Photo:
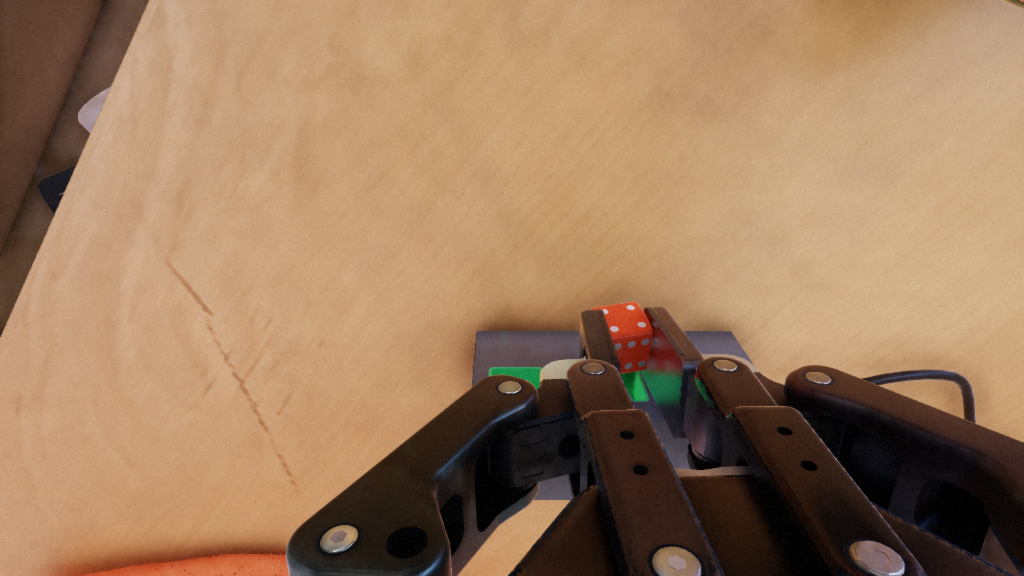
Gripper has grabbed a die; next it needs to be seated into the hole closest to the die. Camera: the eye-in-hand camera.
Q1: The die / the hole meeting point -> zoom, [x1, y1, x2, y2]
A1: [530, 280, 670, 420]
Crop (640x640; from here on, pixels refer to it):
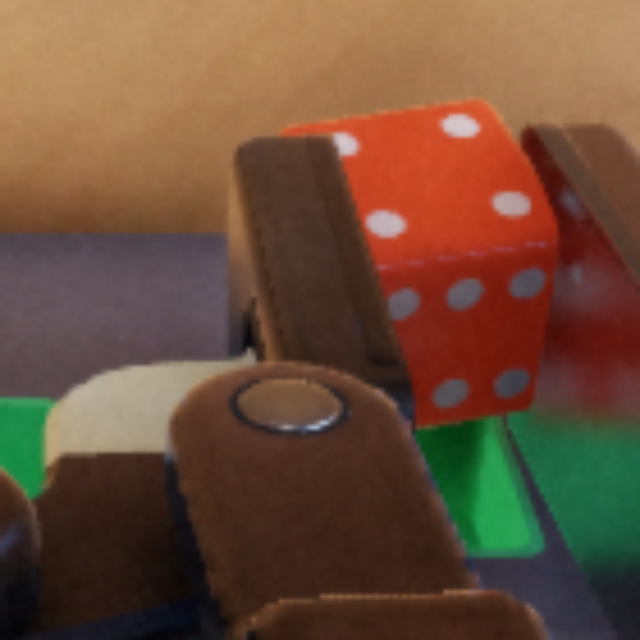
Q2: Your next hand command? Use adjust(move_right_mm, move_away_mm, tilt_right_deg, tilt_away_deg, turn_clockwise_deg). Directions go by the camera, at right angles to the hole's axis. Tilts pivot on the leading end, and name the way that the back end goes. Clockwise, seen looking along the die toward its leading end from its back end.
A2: adjust(0.1, -3.3, -1, 8, 12)
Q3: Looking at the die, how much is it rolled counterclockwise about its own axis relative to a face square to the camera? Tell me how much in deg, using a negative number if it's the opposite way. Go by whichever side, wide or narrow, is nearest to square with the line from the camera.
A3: 26
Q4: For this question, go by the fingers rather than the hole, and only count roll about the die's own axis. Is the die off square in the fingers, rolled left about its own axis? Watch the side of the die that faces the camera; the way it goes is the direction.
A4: No
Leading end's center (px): (401, 355)
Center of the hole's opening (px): (389, 473)
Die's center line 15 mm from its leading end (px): (423, 177)
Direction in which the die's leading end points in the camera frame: [0.02, 0.82, 0.58]
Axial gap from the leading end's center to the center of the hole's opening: 7.2 mm
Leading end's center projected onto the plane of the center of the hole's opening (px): (391, 445)
